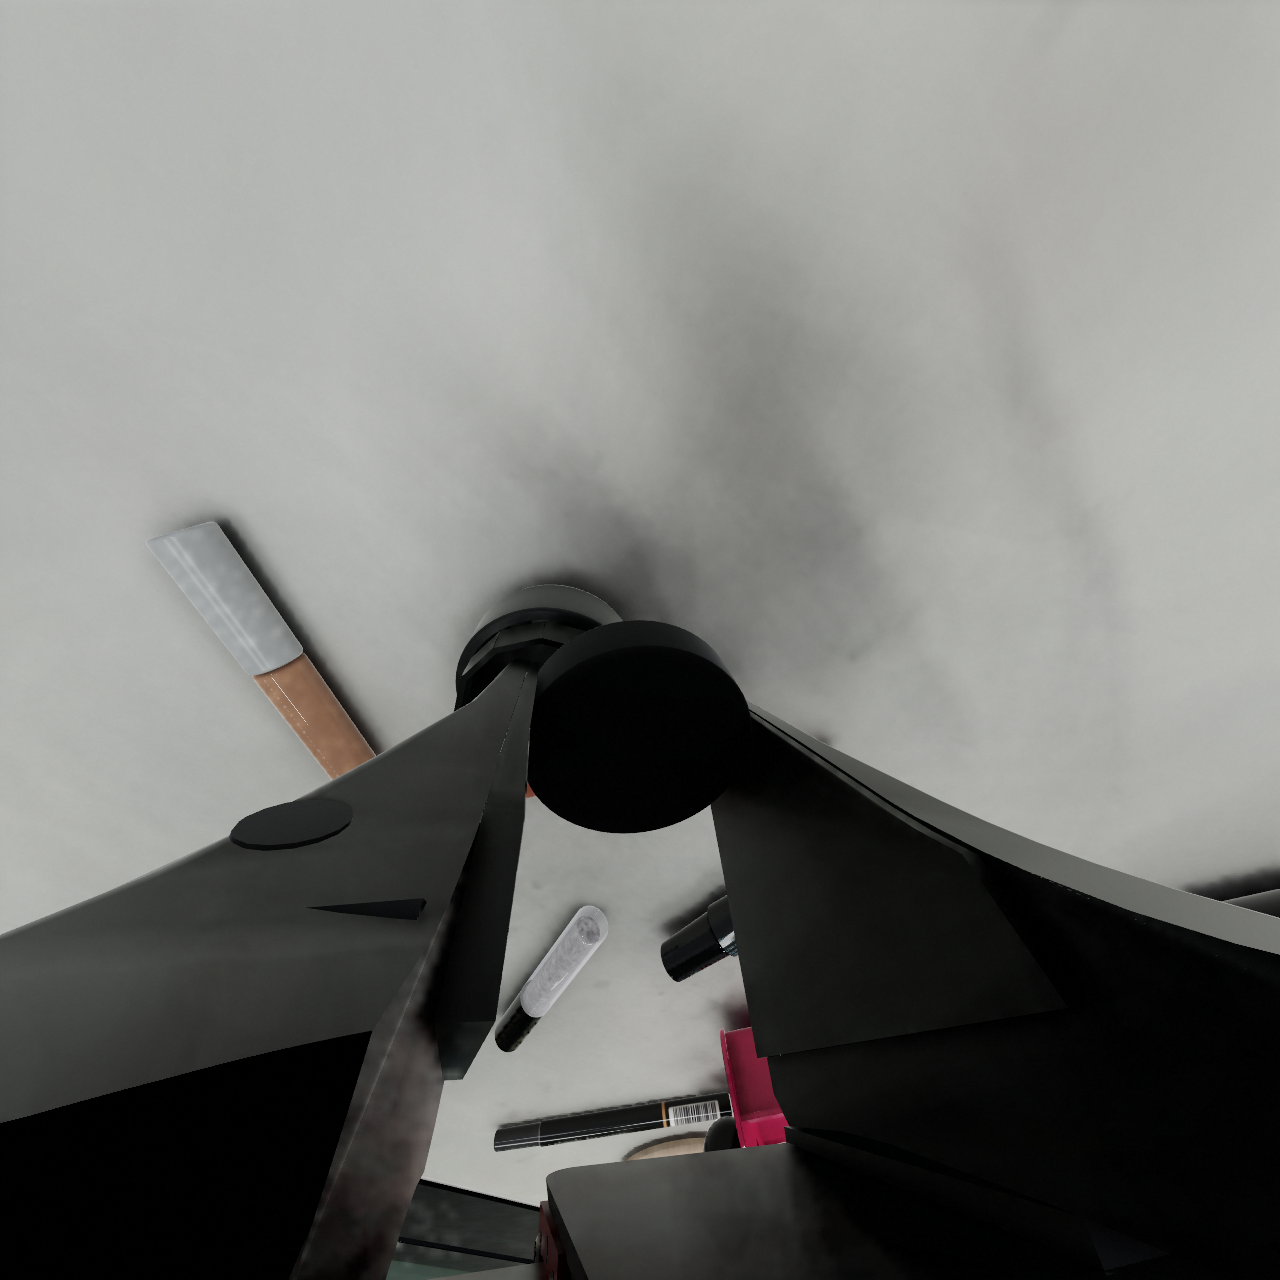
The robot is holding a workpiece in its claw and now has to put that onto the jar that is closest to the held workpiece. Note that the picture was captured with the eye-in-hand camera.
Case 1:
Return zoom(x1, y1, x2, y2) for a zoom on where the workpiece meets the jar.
zoom(420, 390, 990, 960)
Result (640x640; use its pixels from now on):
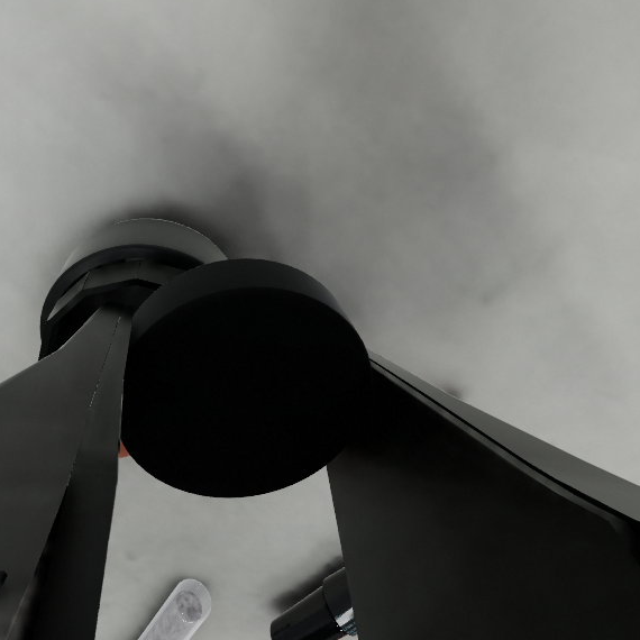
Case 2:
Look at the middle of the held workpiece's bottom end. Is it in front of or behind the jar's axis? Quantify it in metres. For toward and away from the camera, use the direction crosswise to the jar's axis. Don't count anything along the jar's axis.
in front, 0.0048 m
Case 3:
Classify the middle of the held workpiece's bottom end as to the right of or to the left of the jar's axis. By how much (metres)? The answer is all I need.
right, 0.0202 m
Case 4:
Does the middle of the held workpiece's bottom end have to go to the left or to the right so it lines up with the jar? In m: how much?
left, 0.0202 m
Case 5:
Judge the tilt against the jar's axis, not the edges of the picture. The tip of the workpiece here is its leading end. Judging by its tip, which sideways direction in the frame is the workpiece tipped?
Left
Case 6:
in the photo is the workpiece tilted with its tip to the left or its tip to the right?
left
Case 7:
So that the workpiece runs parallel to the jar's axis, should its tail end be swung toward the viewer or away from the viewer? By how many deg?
away, 1°
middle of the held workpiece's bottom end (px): [238, 364]
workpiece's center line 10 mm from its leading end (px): [245, 395]
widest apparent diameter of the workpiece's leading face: 235 px
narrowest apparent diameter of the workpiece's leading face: 191 px
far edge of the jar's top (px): [139, 441]
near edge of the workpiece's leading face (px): [249, 256]
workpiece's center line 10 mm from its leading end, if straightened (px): [241, 396]
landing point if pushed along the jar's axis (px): [237, 352]
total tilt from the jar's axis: 4°
